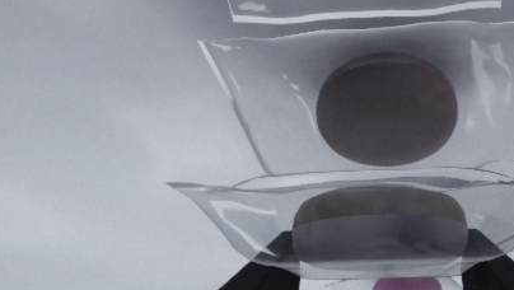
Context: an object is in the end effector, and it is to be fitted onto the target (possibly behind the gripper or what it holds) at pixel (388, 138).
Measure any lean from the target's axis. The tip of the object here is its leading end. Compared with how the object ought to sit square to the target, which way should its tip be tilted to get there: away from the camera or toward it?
Away from the camera

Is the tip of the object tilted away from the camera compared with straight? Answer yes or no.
no

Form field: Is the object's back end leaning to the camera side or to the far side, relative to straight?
The back end leans 16° to the far side.

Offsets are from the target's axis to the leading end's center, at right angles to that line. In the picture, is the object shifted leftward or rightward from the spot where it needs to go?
It's shifted leftward.

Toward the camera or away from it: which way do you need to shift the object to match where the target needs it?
Away

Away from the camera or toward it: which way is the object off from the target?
toward

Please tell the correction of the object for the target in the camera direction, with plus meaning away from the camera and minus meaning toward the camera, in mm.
+6 mm
